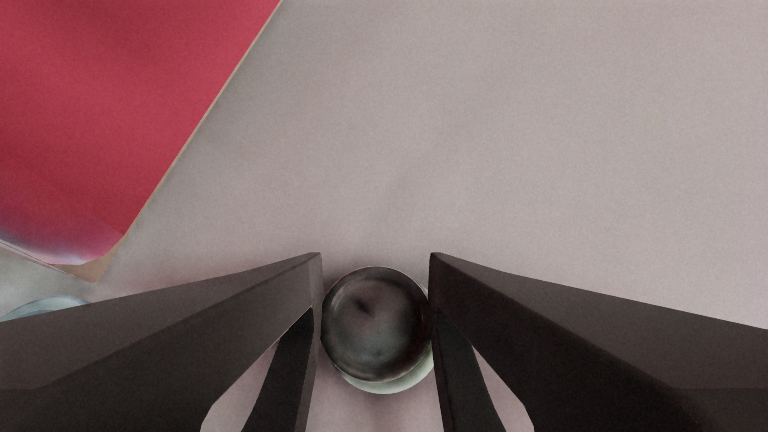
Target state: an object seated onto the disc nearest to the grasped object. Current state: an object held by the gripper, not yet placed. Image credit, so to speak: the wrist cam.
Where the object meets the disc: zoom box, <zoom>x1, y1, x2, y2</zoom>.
<zoom>260, 172, 520, 432</zoom>
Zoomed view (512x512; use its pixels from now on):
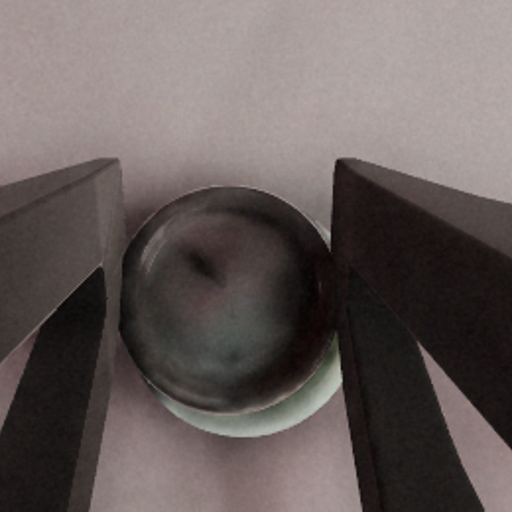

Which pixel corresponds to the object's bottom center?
(228, 296)

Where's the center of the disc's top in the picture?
(243, 306)

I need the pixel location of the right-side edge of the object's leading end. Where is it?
(338, 296)

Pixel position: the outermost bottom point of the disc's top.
(243, 434)

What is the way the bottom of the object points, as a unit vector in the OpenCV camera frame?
[0.00, 0.47, 0.88]

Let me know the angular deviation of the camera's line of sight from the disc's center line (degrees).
10

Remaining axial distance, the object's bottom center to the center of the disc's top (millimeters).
Unclear from nearly end-on: probably 0 to 10 mm. A look from the side would settle it.

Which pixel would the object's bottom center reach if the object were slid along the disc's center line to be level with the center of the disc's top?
(228, 302)

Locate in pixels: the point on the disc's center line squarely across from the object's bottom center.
(243, 300)

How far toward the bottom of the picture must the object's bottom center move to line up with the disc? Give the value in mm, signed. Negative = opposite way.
0.5

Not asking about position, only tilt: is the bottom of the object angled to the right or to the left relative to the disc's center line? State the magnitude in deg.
1 deg right

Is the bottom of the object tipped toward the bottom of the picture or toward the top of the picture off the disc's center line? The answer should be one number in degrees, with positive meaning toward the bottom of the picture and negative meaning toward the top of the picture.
2

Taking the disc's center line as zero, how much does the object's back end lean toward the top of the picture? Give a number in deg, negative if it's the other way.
2

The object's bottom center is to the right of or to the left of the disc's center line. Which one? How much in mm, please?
1.9 mm left

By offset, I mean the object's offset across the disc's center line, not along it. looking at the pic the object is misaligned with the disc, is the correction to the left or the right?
to the right
